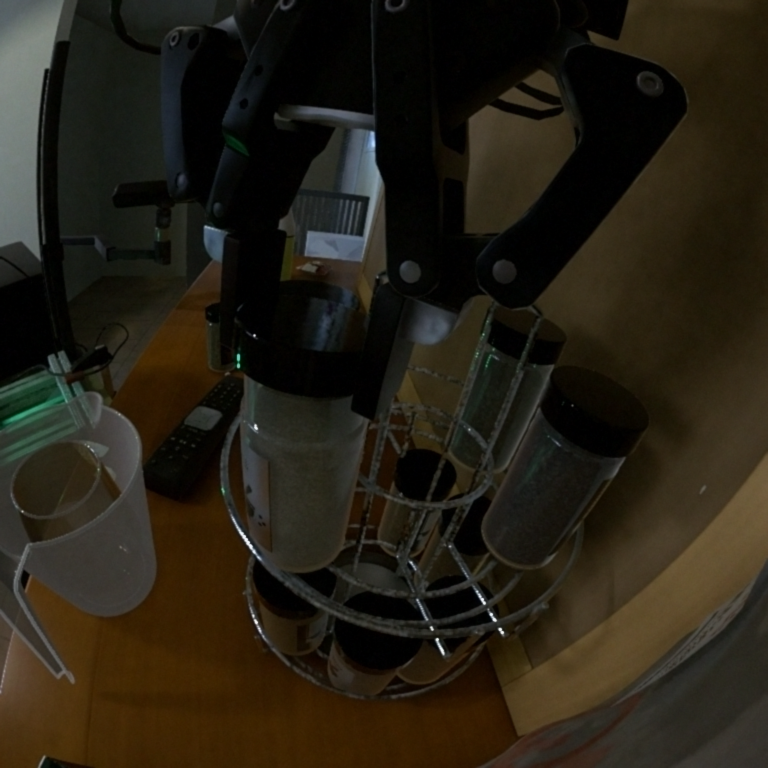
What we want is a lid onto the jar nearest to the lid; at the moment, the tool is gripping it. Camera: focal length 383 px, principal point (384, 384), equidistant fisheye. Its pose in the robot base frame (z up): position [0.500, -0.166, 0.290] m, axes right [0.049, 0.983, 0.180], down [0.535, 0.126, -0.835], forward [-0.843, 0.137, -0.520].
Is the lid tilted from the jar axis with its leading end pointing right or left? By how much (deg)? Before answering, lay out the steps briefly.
Leading end at (305, 358)
10 mm back along its center line: (310, 327)
If it were straight, that would be at (308, 328)
The difference has a component of 2.6 px right
At about 3.4 px/mm, that's 2.6 / 3.4 = 0.8 mm
Its top leans asin(0.8 / 10) = 5° that way, so its leading end points left
So: 5° left

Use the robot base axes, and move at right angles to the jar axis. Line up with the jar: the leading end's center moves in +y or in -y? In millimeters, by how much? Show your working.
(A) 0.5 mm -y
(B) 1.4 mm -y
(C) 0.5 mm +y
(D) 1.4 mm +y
Move right ≈ 1.2 mm, along [-0.08, 1.00, 0.00]
Move away from the camera ≈ -1.9 mm, along [-1.00, -0.08, 0.00]
y: 1.2 × 1.0 + -1.9 × -0.08 = 1.4 mm
So: D

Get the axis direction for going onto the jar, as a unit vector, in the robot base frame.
[0.00, 0.00, -1.00]

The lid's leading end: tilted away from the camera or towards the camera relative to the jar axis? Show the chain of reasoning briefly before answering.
If it were straight, the lid would be seen about 61° from end-on
It's seen about 64° from end-on
Its top leans 64 - 61 = 3° away from the camera, so its leading end points towards the camera
So: Towards

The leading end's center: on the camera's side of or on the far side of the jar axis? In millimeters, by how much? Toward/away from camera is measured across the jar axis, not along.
1.9 mm to the far side

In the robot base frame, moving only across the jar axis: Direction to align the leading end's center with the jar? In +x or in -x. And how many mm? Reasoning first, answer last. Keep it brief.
Move right ≈ 1.2 mm, along [-0.08, 1.00, 0.00]
Move away from the camera ≈ -1.9 mm, along [-1.00, -0.08, 0.00]
x: 1.2 × -0.08 + -1.9 × -1.0 = 1.8 mm
So: 1.8 mm +x

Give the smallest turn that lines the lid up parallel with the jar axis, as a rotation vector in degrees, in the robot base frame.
[4, 4, 0]

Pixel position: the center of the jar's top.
(305, 402)

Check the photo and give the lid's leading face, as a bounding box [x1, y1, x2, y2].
[231, 328, 377, 398]

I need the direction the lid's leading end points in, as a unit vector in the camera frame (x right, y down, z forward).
[-0.24, 0.86, 0.45]

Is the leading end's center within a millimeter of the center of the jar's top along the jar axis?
No

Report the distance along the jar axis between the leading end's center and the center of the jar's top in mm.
15.2 mm

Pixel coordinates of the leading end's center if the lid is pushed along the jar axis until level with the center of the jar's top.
(302, 398)

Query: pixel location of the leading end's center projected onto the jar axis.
(309, 361)
